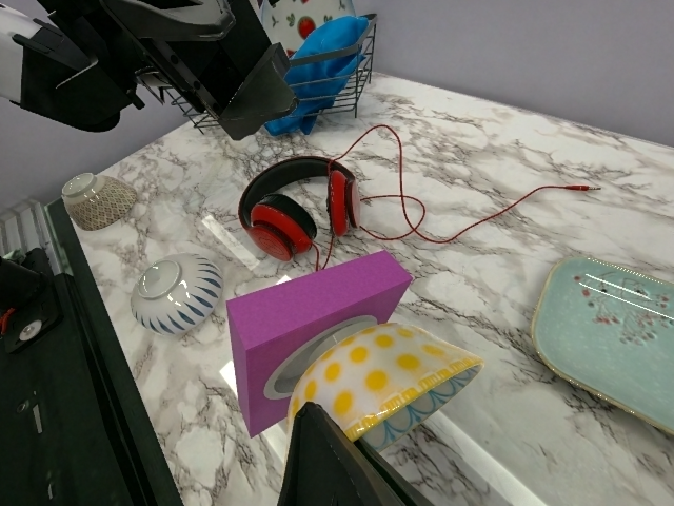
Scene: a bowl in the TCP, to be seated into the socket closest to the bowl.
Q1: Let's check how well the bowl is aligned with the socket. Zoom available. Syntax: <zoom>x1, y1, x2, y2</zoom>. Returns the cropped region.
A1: <zoom>170, 216, 460, 506</zoom>
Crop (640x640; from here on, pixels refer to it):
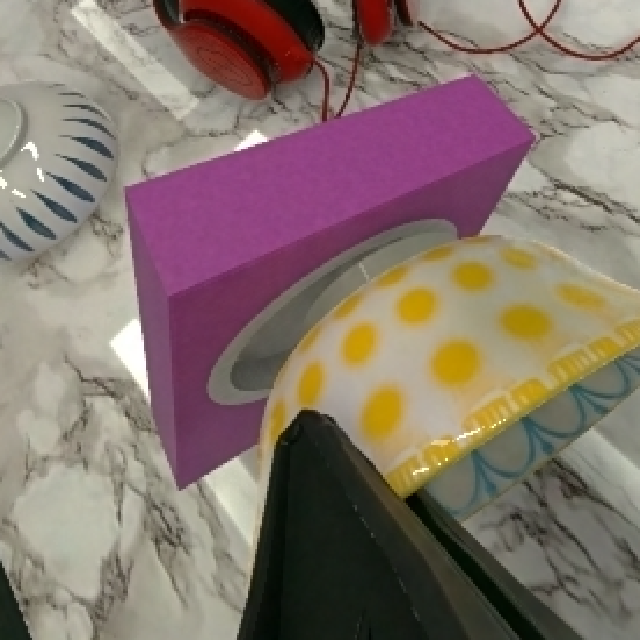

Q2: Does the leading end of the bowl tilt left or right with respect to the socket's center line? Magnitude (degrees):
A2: 4 deg right

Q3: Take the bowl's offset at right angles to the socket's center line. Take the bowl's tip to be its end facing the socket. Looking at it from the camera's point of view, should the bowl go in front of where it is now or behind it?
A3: behind

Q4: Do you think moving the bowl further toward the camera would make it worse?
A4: Yes

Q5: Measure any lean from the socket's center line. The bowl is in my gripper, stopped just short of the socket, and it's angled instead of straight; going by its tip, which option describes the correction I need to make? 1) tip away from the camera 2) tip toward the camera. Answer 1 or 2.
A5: 2

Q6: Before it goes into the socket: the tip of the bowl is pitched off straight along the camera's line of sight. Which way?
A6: Away from the lens

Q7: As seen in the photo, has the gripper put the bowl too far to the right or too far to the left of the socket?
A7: It has put it too far to the right.
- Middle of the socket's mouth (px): [343, 314]
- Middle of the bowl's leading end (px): [384, 289]
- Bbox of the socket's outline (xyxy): [230, 234, 440, 390]
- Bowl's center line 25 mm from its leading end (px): [428, 367]
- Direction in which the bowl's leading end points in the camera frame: [-0.46, -0.63, 0.62]
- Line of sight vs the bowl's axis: 69 deg
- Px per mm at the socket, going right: 3.2
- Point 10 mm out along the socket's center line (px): [360, 342]
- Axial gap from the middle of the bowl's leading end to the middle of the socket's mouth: 5 mm
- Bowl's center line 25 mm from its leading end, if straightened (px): [433, 365]
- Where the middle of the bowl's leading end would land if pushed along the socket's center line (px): [374, 274]
